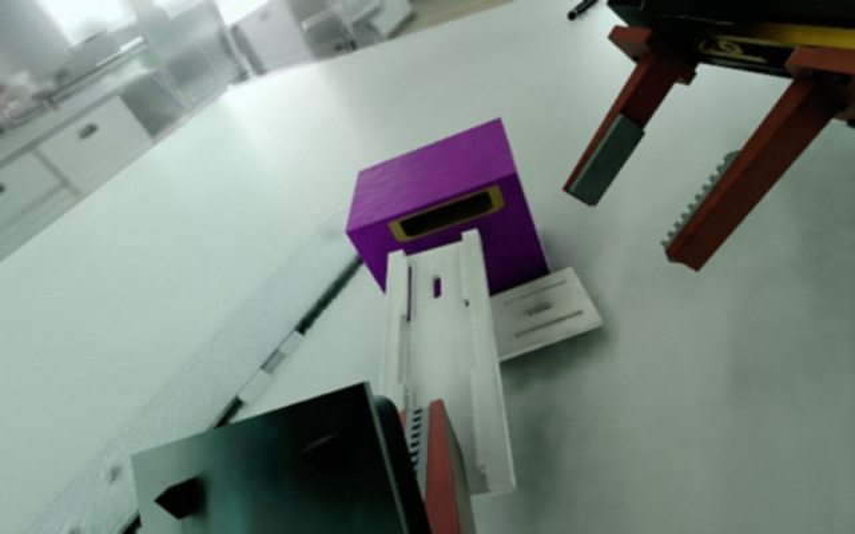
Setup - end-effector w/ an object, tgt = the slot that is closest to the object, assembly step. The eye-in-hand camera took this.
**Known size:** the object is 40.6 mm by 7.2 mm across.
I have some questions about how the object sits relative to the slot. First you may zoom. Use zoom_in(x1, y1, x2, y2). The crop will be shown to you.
zoom_in(220, 140, 560, 480)
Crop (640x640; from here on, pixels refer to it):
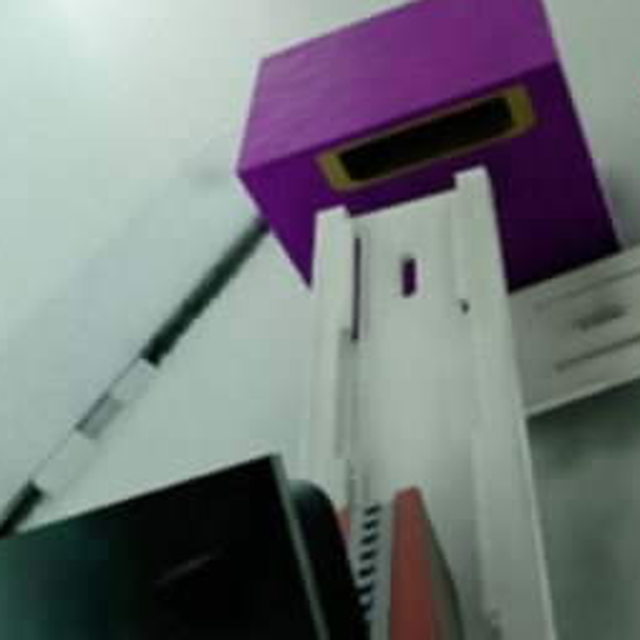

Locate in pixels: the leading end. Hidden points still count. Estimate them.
(403, 199)

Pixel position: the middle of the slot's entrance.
(425, 141)

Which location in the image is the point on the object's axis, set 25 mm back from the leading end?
(405, 276)

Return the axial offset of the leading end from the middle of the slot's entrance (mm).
22.0

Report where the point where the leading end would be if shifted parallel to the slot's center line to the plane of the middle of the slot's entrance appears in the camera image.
(402, 146)

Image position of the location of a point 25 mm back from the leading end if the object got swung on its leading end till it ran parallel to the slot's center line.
(404, 270)

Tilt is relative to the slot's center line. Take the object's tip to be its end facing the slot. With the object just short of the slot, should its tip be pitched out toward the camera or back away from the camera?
Back away from the camera

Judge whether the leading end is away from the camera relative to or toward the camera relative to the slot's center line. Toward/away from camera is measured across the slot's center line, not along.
Away

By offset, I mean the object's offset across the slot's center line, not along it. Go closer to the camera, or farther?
Closer.

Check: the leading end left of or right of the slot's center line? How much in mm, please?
5.9 mm left

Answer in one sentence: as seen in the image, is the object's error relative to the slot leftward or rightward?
Its error is leftward.

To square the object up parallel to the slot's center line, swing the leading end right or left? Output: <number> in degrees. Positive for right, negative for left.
0

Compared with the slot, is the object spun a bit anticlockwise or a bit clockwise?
clockwise

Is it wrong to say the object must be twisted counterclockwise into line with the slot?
No

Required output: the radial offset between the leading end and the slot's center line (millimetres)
6.0
